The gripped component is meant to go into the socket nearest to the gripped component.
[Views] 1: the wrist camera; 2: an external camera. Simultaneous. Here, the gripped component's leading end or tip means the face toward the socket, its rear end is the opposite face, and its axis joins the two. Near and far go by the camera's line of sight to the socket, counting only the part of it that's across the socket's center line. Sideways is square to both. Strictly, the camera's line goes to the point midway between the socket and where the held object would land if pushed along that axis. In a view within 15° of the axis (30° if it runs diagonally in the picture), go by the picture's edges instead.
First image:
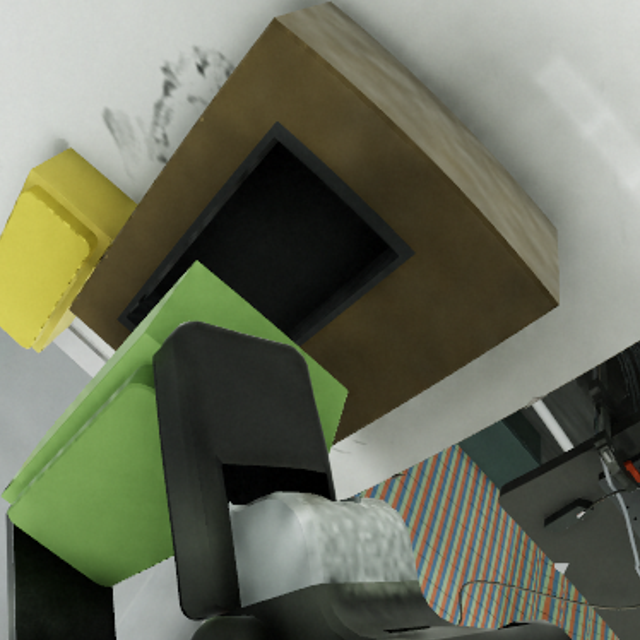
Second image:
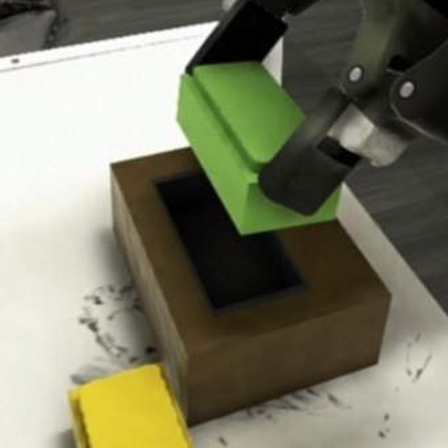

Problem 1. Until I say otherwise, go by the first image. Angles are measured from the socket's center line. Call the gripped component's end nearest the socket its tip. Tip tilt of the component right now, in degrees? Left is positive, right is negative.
+5.7°

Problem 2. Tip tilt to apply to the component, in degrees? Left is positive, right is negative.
-5.7°

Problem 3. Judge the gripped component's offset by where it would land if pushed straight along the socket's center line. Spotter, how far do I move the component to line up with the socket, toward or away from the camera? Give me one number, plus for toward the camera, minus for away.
+7.3 mm
